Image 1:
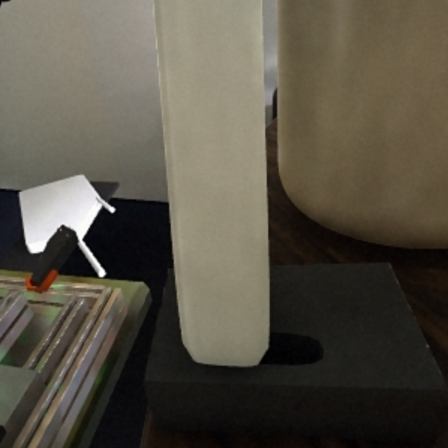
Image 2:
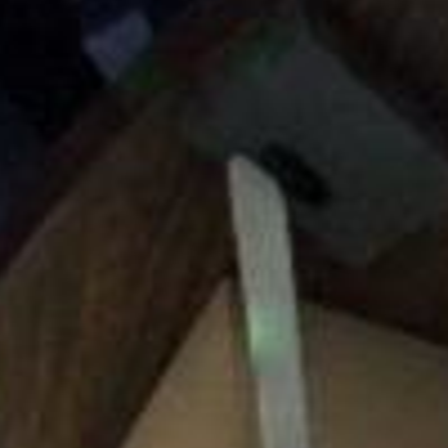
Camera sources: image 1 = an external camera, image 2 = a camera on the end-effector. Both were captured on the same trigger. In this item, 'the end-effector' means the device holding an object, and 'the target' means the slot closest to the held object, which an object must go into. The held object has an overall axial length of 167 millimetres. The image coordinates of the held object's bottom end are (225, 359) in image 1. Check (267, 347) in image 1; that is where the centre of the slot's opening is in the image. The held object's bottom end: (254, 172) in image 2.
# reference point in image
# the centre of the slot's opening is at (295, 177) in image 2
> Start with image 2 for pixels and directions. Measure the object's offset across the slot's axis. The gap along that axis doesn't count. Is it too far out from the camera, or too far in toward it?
Too far in toward the camera, 4 mm.
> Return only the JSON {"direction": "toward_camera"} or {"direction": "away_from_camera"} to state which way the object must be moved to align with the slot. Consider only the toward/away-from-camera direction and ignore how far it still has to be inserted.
{"direction": "away_from_camera"}
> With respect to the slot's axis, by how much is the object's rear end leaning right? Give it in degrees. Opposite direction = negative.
-1
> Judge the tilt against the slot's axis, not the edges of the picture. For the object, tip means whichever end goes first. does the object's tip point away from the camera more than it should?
no
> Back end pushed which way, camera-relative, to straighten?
Toward the camera.
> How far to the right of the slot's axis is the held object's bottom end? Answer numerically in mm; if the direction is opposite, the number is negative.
-8
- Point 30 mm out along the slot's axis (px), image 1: (262, 212)
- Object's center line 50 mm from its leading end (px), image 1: (210, 85)
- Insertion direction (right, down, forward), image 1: [0.15, 0.84, 0.52]
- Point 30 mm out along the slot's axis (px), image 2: (313, 276)
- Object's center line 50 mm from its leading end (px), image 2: (276, 364)
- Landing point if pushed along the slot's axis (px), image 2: (254, 168)
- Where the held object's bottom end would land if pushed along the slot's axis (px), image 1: (226, 364)
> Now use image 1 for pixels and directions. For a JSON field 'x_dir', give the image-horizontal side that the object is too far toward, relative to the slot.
left
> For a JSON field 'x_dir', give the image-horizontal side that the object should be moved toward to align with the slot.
right
